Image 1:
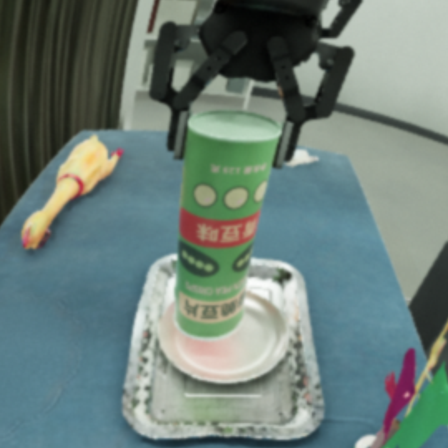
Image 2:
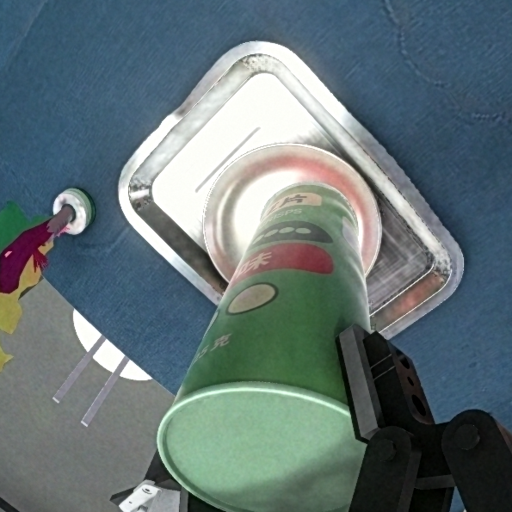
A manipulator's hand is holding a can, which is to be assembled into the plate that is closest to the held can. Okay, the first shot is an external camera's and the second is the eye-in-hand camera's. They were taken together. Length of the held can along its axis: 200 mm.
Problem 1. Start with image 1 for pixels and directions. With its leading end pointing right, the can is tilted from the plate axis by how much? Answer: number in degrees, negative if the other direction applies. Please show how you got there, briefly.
Leading end at (208, 316)
50 mm back along its center line: (211, 278)
If it were straight, that would be at (212, 278)
The difference has a component of 1.2 px left
At about 1.05 px/mm, that's 1.2 / 1.05 = 1.1 mm
Its tail end leans asin(1.1 / 50) = 1° that way, so its leading end points right
So: 1
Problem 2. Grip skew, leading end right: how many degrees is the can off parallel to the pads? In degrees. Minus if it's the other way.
0
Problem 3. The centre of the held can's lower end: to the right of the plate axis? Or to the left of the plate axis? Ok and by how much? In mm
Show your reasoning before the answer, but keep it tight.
Leading end at (208, 316), plate at (224, 328)
Gap along the axis ≈ 11.5 mm
Pushed straight in, it lands at (207, 324)
Its miss has a component of 17.1 px left
Scale that way ≈ 0.95 px/mm
Offset = 17.1 / 0.95 = 18.0 mm
So: Left, 18.0 mm
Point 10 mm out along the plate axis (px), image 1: (225, 321)
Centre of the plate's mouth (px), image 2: (289, 234)
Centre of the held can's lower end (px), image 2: (309, 228)
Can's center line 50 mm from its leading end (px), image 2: (304, 257)
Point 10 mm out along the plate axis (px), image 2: (287, 239)
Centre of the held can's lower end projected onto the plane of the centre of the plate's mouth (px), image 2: (310, 223)
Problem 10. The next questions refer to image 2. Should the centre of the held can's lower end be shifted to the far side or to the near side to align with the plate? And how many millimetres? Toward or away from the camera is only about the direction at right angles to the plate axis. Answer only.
Far side, 12.8 mm
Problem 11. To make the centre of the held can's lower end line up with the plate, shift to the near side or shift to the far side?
Far side
